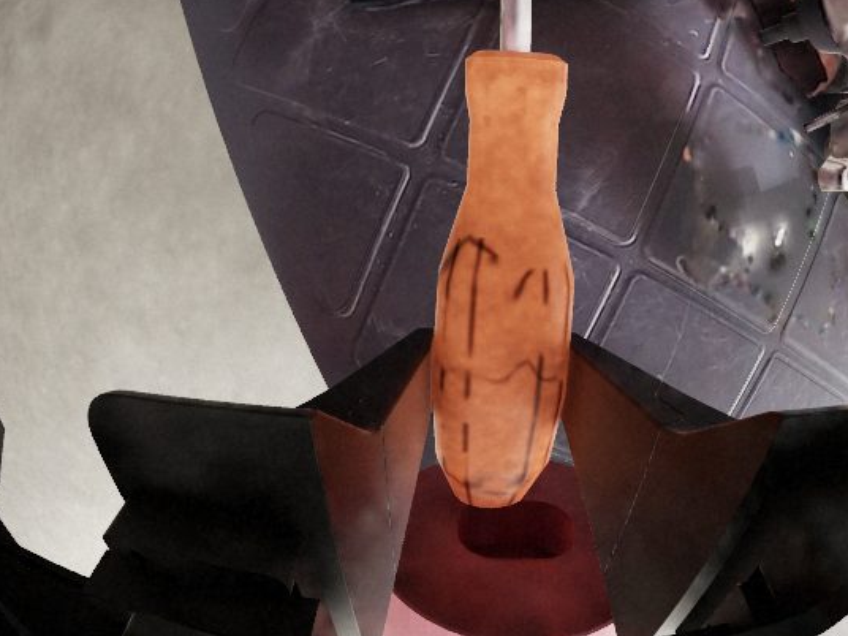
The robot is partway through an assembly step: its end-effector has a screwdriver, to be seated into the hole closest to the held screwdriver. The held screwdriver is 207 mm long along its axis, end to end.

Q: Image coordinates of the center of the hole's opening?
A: (516, 527)

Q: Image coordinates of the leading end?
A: (488, 495)

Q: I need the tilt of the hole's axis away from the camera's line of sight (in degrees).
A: 50°

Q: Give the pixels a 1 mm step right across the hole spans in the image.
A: 3.7

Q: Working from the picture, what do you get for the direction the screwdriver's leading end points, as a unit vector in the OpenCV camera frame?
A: [-0.01, 0.91, 0.42]

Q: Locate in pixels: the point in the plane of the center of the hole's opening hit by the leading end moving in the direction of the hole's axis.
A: (486, 506)

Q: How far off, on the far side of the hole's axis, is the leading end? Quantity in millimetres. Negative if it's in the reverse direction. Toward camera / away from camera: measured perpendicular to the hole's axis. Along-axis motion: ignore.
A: +8.2

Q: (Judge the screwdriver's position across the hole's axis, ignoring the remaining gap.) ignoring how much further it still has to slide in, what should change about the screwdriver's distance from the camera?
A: make it closer

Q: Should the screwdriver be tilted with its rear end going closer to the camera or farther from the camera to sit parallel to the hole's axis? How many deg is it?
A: Farther, 10°

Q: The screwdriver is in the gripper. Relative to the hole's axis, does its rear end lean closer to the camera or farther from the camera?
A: Closer
